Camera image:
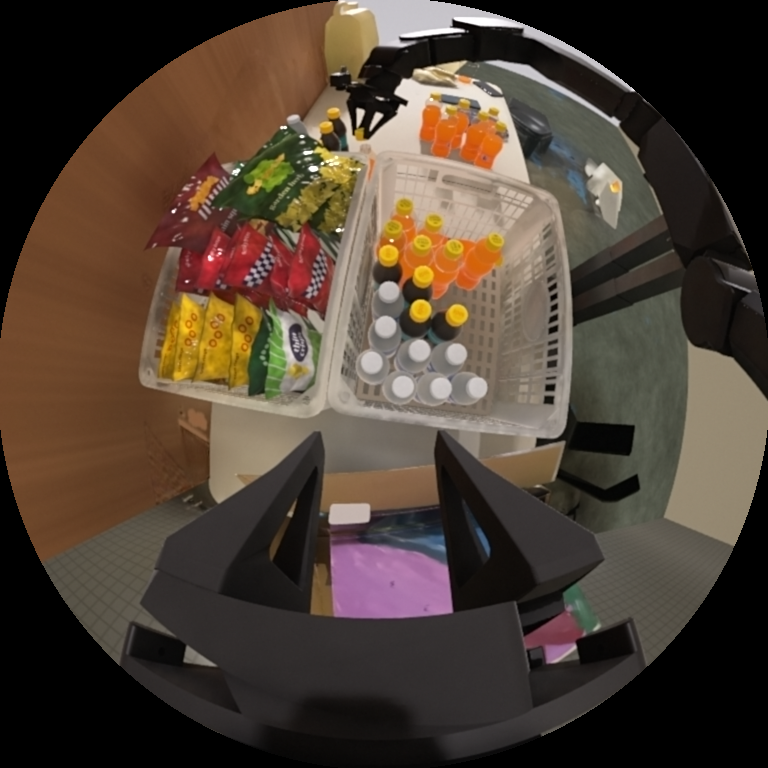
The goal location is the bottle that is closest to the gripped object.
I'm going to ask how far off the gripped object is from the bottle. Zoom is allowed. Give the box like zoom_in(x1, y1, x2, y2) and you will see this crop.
zoom_in(310, 90, 410, 190)
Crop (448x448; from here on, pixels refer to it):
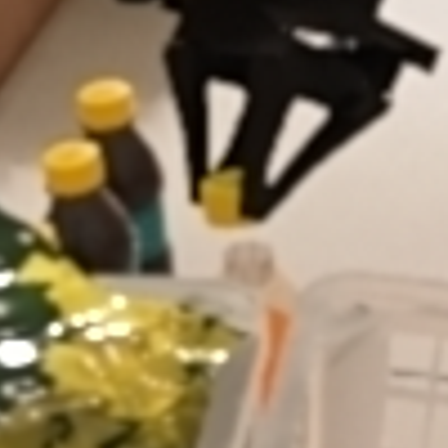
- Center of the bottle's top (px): [248, 253]
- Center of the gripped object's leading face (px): [237, 217]
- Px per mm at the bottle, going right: 2.3
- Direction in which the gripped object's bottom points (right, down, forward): [0.02, 0.24, 0.97]
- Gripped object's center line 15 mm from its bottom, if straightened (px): [236, 191]
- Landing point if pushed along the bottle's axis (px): [240, 259]

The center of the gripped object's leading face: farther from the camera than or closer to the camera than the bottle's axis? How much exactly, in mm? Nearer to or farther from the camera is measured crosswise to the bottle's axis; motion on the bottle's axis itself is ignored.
Hard to tell from this view: somewhere between 17.0 mm closer and 1.0 mm closer. A closer look or another angle would help.

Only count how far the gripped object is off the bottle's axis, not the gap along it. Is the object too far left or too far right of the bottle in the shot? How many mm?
Left, 3.6 mm

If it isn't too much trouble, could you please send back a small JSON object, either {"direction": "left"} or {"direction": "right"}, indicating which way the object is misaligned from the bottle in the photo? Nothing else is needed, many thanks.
{"direction": "left"}

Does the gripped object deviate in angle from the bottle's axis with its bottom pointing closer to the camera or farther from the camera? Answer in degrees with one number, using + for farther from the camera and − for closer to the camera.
-12

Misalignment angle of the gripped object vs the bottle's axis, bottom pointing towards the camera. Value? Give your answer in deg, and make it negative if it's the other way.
12
